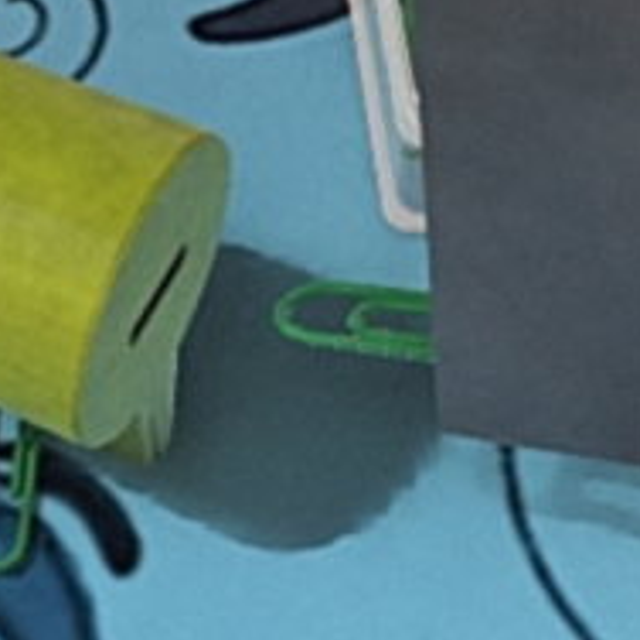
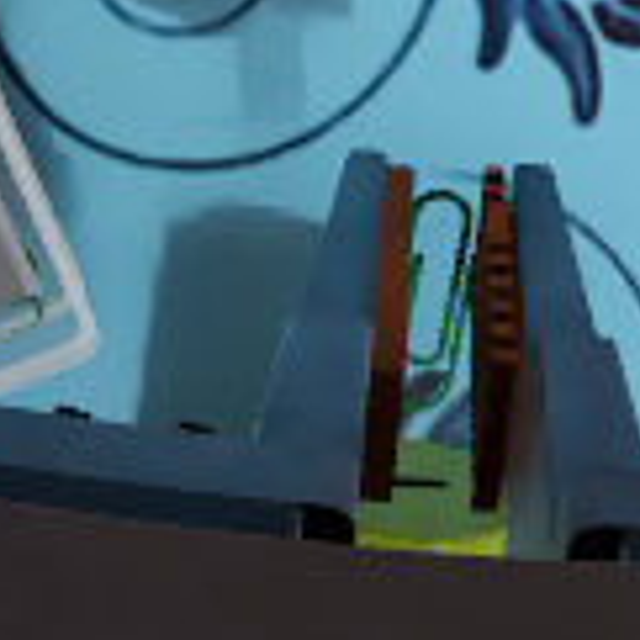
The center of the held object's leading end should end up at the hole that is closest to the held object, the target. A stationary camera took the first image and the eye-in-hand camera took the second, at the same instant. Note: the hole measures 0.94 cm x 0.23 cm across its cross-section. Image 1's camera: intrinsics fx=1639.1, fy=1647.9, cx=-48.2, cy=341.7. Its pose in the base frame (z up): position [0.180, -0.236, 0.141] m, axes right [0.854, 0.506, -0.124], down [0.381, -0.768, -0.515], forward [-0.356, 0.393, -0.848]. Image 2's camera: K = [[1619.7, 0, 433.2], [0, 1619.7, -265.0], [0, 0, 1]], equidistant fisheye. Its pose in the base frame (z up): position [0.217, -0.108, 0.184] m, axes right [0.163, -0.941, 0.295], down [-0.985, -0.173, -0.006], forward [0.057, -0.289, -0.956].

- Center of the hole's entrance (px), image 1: [158, 294]
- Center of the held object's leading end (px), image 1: [276, 305]
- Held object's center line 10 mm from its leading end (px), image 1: [392, 321]
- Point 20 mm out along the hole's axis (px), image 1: [377, 385]
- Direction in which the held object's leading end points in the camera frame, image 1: [-0.82, -0.14, 0.56]
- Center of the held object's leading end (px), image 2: [409, 411]
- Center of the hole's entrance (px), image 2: [404, 482]
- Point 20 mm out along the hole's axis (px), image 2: [433, 321]
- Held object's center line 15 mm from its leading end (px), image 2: [430, 303]
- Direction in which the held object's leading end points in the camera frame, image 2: [-0.16, 0.95, 0.26]
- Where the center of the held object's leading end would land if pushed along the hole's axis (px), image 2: [395, 491]
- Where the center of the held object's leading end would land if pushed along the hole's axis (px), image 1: [168, 261]

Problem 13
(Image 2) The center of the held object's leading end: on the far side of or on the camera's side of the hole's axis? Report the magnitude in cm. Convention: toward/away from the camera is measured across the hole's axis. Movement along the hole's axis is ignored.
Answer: 0.3 cm to the camera's side

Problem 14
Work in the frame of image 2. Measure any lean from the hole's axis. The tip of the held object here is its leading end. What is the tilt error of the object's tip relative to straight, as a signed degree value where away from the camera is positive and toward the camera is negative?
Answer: +18°

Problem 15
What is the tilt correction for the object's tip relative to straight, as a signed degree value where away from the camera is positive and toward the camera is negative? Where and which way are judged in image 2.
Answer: -18°

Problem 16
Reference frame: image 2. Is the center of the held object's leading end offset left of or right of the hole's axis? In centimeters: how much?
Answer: 0.1 cm left

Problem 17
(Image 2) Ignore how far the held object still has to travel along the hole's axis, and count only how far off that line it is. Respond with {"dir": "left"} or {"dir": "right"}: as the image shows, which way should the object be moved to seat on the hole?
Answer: {"dir": "right"}

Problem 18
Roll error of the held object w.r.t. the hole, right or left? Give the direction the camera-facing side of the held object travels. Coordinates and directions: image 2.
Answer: Left

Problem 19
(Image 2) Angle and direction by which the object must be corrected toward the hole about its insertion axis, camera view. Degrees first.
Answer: 17° counterclockwise

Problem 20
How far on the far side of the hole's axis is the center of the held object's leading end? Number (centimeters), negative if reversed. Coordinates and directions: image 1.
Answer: -0.1
